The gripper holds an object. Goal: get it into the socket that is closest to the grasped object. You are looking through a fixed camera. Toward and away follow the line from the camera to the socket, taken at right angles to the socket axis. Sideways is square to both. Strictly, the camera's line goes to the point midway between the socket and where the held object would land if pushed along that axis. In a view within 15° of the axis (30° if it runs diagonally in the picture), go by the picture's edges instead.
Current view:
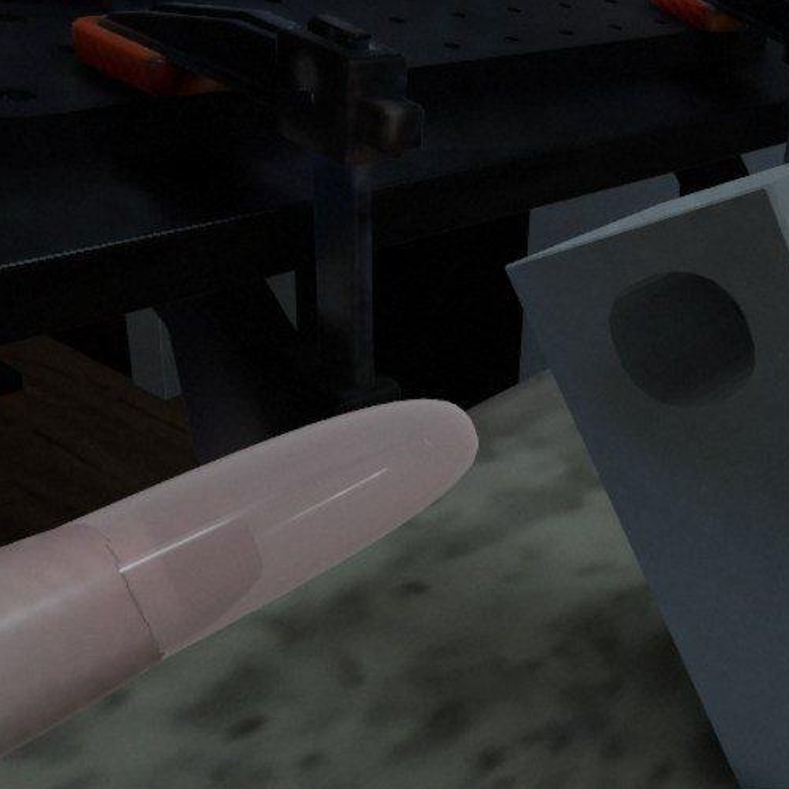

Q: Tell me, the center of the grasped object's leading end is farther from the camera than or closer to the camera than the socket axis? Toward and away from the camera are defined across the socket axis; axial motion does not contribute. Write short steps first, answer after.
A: Leading end at x=449, y=429, socket at x=680, y=340
Gap along the axis ≈ 18.2 mm
Pushed straight in, it lands at x=598, y=350
Its miss has a component of 75.3 px farther from the camera
Scale that way ≈ 8.36 px/mm
Offset = 75.3 / 8.36 = 9.0 mm
Answer: Farther

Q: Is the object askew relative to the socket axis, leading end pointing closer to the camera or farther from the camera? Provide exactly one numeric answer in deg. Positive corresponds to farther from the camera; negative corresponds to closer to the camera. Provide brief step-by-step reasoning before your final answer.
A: If it were straight, the object would be seen about 52° from end-on
It's seen about 50° from end-on
Its tail end leans 52 - 50 = 2° closer to the camera, so its leading end points farther from the camera
Answer: +2

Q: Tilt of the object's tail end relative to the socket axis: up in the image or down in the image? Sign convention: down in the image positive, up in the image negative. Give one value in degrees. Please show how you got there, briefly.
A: Leading end at x=449, y=429
30 mm back along its center line: x=49, y=621
If it were straight, that would be at x=56, y=641
The difference has a component of 21.3 px up in the image
At about 18.23 px/mm, that's 21.3 / 18.23 = 1.2 mm
Its tail end leans asin(1.2 / 30) = 2° that way, so its leading end points down in the image
Answer: -2

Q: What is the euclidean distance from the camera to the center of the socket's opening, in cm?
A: 10.9 cm
